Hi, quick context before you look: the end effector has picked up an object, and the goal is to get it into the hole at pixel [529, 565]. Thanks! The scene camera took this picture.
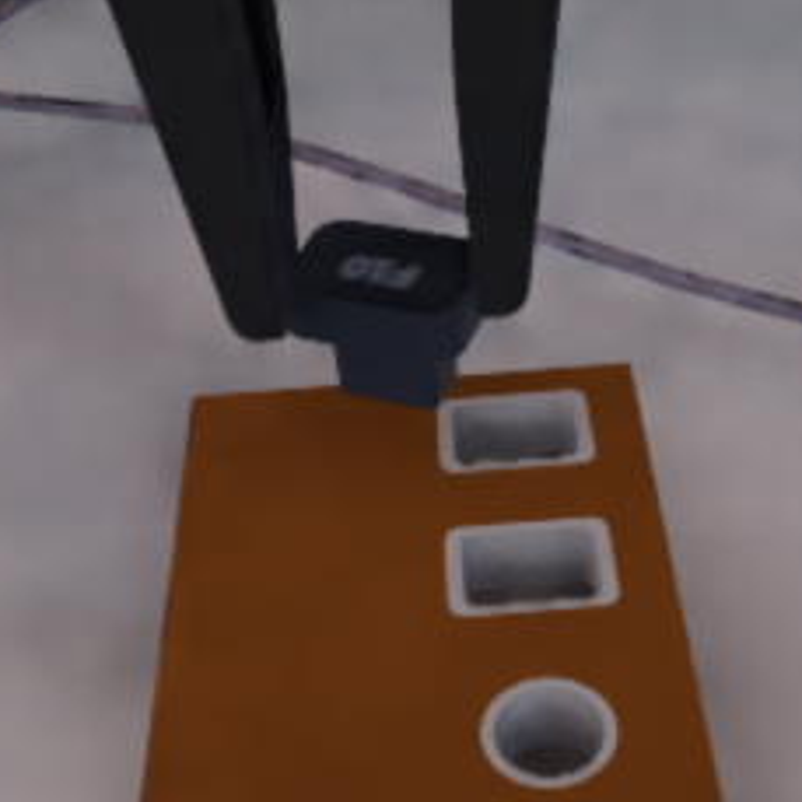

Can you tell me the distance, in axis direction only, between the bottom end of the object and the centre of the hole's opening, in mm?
20.4
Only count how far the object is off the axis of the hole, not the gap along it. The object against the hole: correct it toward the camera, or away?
toward the camera
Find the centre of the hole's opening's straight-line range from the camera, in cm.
14.8 cm
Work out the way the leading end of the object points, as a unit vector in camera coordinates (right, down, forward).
[0.08, 0.80, 0.60]
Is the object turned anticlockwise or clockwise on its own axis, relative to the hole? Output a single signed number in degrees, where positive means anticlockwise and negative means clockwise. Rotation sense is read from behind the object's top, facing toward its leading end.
-24
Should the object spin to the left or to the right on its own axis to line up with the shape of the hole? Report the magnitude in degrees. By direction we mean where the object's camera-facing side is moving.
24° right
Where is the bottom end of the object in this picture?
[399, 380]
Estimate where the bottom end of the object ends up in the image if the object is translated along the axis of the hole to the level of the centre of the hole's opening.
[418, 562]
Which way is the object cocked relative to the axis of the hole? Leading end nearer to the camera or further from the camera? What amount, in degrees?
2° further
